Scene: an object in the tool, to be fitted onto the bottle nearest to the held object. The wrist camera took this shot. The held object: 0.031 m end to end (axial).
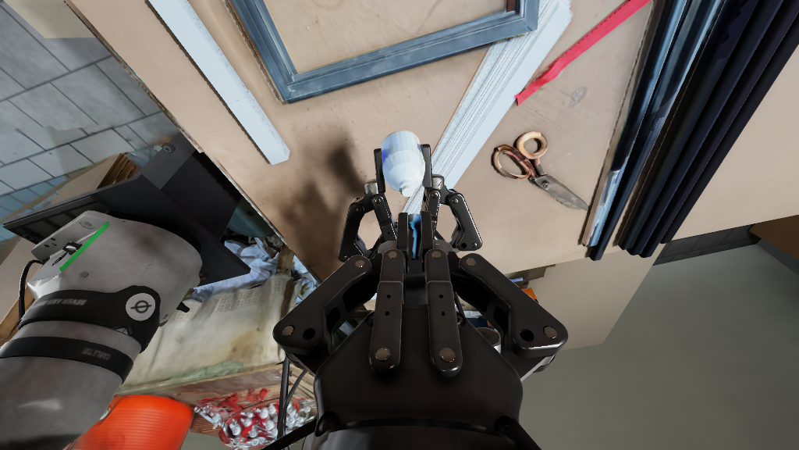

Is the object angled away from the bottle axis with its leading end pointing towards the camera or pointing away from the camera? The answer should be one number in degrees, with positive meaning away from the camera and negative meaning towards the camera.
-12.3
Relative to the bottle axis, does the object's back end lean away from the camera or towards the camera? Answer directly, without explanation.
away
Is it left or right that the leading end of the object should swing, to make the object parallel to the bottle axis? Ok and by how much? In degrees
left, 10.1°
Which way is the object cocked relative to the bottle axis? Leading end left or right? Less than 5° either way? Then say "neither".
right
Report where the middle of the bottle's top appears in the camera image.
(407, 192)
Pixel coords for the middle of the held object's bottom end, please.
(414, 218)
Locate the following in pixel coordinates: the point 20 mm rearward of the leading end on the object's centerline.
(413, 243)
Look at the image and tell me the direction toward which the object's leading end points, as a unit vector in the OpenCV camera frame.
[0.06, -0.85, 0.53]
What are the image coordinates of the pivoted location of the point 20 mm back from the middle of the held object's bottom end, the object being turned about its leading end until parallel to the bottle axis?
(418, 239)
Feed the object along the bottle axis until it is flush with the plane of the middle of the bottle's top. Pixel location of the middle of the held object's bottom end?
(409, 192)
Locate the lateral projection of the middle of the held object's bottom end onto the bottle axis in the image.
(412, 219)
